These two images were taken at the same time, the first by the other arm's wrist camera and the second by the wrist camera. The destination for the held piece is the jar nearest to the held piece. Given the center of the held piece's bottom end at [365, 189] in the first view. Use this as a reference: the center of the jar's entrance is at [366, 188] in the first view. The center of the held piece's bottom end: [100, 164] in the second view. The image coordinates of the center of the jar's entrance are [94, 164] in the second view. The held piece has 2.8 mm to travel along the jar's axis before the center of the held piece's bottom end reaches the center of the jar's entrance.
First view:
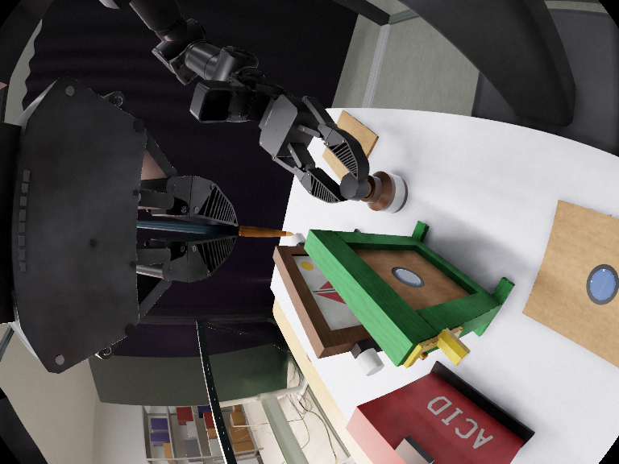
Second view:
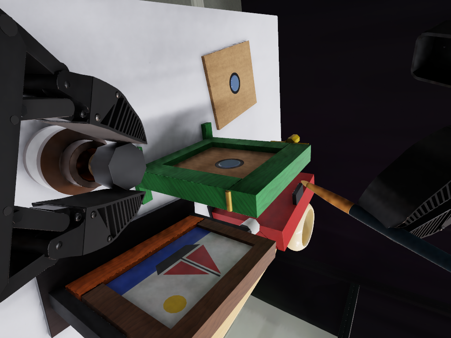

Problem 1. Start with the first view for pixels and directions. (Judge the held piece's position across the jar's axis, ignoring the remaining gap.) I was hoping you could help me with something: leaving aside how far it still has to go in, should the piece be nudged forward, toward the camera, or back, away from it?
back
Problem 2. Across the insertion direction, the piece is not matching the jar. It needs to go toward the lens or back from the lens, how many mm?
Back from the lens, 2.8 mm.
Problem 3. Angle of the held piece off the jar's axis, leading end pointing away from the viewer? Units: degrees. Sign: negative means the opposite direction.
+7
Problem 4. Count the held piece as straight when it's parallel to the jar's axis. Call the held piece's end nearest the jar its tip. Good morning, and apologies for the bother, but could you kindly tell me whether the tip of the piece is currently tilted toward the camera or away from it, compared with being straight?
Away
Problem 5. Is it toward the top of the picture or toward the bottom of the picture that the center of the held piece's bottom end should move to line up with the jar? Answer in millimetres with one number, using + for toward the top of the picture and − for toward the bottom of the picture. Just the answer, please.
+1.5
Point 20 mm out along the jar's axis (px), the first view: [353, 185]
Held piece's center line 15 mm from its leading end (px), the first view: [357, 187]
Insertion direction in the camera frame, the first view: [0.88, 0.06, 0.47]
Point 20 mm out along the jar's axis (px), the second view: [110, 168]
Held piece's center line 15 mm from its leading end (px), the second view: [114, 165]
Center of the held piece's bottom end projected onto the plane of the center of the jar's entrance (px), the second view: [98, 164]
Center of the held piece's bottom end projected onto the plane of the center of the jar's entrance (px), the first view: [367, 189]
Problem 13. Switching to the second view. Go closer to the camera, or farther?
Closer.
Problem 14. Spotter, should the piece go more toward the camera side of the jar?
Yes
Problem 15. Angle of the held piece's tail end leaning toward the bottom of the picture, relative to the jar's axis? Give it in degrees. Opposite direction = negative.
-6
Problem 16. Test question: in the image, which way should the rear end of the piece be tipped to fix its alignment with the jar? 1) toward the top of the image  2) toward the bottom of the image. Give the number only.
2
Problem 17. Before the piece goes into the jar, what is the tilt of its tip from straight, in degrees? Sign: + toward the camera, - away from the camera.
+4°
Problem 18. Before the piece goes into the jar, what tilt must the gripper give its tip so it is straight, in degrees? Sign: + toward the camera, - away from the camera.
-4°
